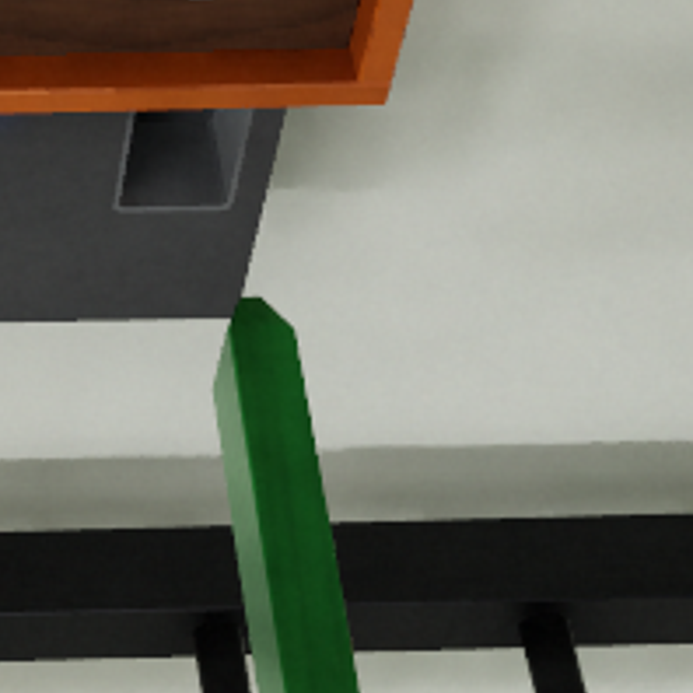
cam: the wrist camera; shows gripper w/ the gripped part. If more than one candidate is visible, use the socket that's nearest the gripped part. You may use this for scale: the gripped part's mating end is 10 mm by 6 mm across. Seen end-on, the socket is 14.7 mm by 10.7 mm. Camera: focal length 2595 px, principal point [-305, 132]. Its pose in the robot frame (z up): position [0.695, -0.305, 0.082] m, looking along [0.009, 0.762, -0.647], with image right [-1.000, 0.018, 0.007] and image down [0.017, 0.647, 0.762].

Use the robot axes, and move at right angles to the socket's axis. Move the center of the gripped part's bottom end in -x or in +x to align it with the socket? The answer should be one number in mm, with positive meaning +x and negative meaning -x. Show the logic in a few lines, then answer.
Move right ≈ -3.3 mm, along [-0.97, -0.23, 0.00]
Move away from the camera ≈ 2.3 mm, along [-0.23, 0.97, 0.00]
x: -3.3 × -0.97 + 2.3 × -0.23 = 2.7 mm
Answer: +2.7
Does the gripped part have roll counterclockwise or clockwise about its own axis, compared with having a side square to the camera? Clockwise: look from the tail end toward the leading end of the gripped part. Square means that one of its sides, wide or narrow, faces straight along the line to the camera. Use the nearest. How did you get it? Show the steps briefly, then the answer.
Across its leading end, its midline runs from [227, 314] to [263, 313]
Square to the camera, that would run from [227, 316] to [263, 311]
So it's rolled about 14° clockwise
Answer: clockwise
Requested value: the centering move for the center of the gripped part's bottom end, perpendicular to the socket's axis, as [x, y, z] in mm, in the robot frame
[2.7, 3.0, 0.0]
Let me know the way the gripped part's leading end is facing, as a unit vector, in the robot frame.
[-0.01, -0.01, -1.00]
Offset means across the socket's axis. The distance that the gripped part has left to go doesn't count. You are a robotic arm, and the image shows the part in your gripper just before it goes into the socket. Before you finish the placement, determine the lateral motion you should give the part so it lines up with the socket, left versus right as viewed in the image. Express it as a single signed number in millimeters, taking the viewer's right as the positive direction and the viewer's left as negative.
-3.3 mm
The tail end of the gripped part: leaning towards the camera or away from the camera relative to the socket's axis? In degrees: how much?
0 degrees
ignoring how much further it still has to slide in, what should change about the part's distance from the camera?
make it farther
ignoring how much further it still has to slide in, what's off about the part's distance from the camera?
it's too close
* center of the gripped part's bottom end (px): [245, 314]
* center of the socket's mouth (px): [182, 159]
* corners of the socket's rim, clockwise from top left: [135, 110], [248, 108], [226, 205], [118, 207]
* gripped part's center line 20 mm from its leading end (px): [276, 503]
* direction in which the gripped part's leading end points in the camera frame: [0.00, -0.77, 0.64]
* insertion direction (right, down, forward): [-0.01, -0.76, 0.65]
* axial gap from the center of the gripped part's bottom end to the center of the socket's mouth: 20.9 mm
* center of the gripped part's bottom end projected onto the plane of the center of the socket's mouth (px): [213, 138]
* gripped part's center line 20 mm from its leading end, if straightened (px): [279, 502]
